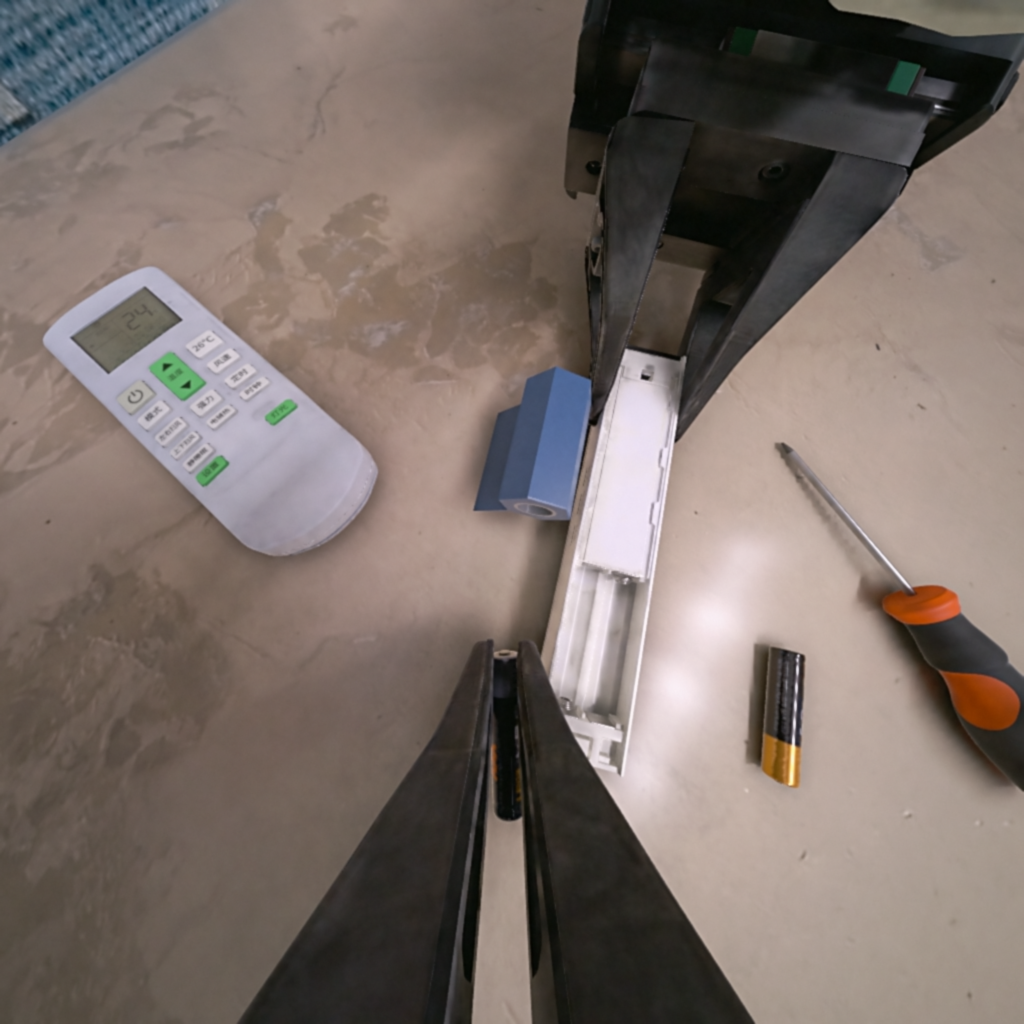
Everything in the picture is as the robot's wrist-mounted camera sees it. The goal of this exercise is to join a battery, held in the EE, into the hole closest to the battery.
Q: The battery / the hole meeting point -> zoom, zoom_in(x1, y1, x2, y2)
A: zoom_in(330, 400, 740, 810)
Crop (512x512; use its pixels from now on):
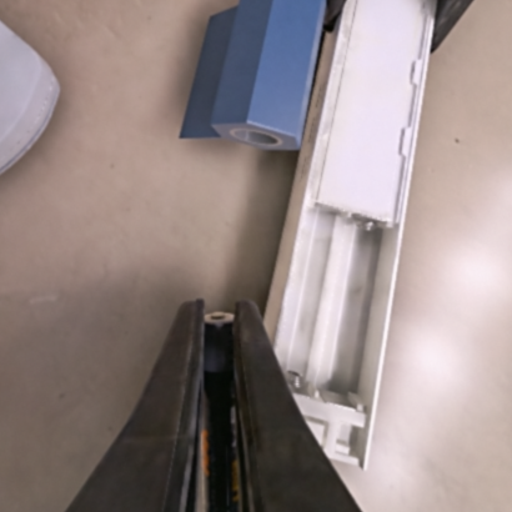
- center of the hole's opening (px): (255, 137)
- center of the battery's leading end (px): (217, 313)
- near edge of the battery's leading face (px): (217, 318)
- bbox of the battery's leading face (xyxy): [198, 309, 237, 318]
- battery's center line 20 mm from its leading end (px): (220, 398)
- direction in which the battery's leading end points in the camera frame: [-0.04, -0.98, 0.20]
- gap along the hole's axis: 47.2 mm
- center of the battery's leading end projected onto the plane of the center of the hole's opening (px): (254, 141)
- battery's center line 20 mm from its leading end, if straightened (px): (200, 397)
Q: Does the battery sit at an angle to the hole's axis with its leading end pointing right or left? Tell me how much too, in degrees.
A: 15 deg left
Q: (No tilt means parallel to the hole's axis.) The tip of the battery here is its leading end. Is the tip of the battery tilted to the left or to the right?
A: The tip is tilted to the left.
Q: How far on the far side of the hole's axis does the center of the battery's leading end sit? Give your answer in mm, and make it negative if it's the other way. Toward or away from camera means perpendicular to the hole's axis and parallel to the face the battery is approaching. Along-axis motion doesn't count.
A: 4.9
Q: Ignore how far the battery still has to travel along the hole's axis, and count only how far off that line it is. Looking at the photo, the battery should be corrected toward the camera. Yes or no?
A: Yes
